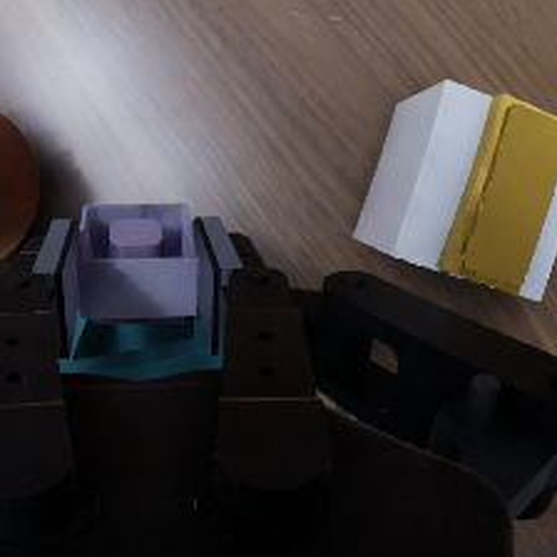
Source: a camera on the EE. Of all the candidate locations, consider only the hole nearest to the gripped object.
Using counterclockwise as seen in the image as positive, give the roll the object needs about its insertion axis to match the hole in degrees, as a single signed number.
-4.9
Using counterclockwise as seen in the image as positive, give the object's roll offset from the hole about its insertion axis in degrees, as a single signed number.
4.9
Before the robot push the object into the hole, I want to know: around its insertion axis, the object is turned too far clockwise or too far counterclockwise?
Too far counterclockwise
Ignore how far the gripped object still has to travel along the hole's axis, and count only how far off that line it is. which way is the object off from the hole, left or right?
right
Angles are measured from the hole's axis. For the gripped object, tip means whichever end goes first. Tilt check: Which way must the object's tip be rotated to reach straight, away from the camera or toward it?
The tip must be rotated 13.1° toward the camera.
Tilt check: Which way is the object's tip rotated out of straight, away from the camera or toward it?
The tip is rotated 13.1° away from the camera.
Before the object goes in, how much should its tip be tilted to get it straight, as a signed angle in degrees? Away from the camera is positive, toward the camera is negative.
-13.1°
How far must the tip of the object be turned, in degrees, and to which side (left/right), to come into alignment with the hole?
12.9 degrees, right
